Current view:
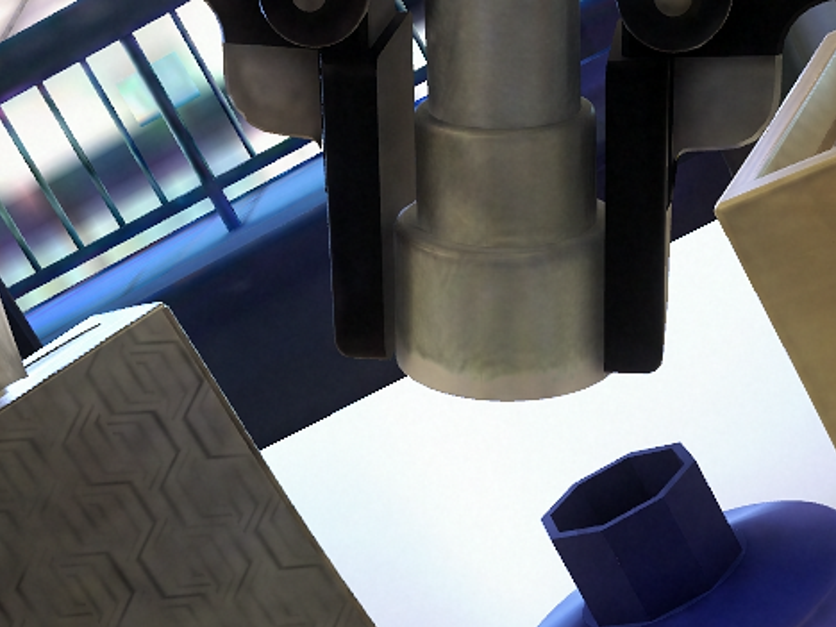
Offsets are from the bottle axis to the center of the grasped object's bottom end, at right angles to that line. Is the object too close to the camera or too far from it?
Too close
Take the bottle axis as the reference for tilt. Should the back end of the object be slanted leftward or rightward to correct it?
It should be slanted leftward.
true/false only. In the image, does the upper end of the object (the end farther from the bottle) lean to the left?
false
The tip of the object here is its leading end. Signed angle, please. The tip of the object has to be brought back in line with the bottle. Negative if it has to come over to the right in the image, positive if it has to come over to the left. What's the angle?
-26°
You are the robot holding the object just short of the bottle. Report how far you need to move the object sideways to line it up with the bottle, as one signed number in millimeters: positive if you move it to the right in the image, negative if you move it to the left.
+4.0 mm
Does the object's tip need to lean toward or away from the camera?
It needs to lean toward the camera.
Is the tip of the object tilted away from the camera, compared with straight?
Yes
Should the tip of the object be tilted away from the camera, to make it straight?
No
